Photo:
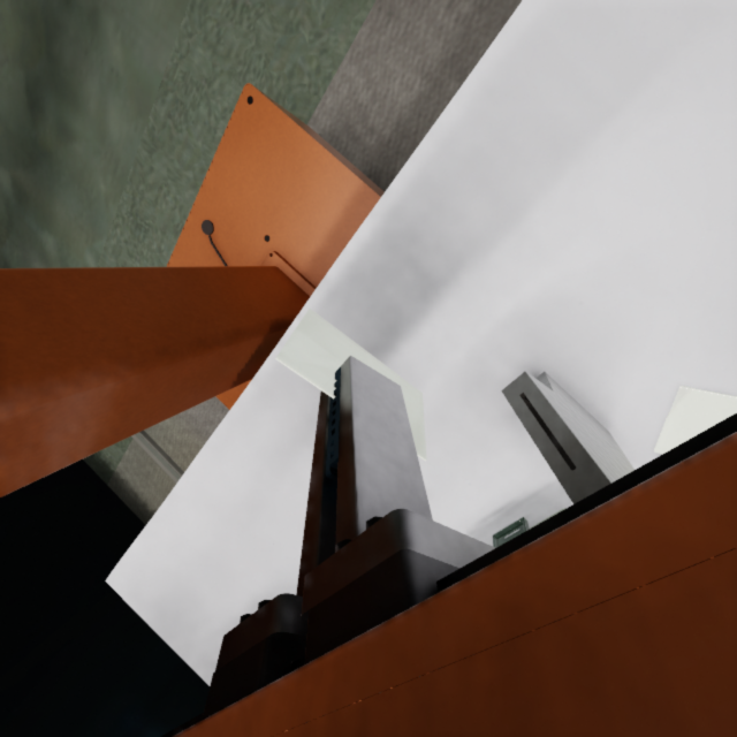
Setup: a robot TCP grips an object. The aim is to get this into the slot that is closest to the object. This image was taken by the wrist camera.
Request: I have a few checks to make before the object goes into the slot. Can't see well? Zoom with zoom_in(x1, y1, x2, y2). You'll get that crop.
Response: zoom_in(270, 200, 680, 610)
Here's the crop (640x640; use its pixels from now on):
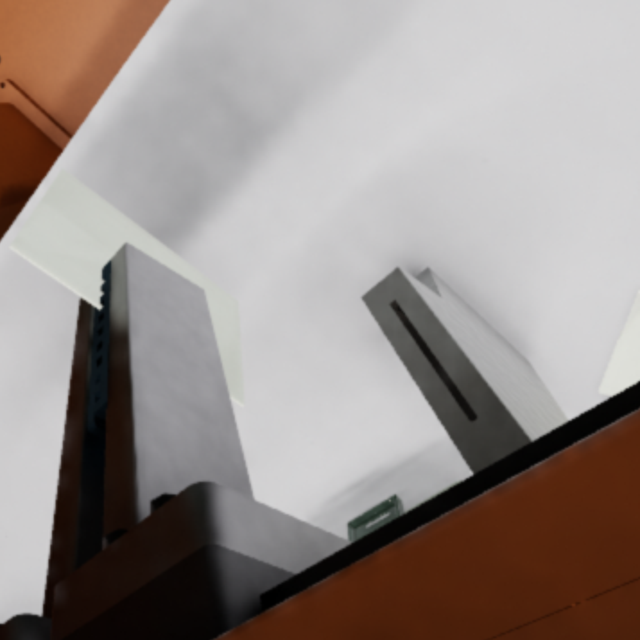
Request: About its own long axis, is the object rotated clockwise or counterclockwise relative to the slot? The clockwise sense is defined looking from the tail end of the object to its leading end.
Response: clockwise
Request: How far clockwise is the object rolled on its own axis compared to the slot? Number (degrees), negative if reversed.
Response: 3.1
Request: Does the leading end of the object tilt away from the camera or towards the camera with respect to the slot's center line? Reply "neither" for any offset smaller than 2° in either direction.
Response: towards
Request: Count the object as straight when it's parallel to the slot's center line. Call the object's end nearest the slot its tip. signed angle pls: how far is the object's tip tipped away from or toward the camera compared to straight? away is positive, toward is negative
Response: -13.6°
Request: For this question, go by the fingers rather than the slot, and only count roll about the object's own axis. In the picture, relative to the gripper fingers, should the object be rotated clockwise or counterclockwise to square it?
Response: It should be rotated counterclockwise.
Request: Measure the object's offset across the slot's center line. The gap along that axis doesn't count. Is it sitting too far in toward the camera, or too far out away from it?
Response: Too far out away from it
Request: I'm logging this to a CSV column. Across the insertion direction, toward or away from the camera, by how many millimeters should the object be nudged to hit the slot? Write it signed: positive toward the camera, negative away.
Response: 17.7
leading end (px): (241, 349)
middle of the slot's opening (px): (428, 354)
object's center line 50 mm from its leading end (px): (83, 233)
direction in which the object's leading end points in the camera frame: [0.78, 0.58, 0.24]
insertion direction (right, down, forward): [0.78, 0.42, 0.46]
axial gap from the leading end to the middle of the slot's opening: 40.2 mm
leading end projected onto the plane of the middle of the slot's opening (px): (339, 398)
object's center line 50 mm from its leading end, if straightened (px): (76, 267)
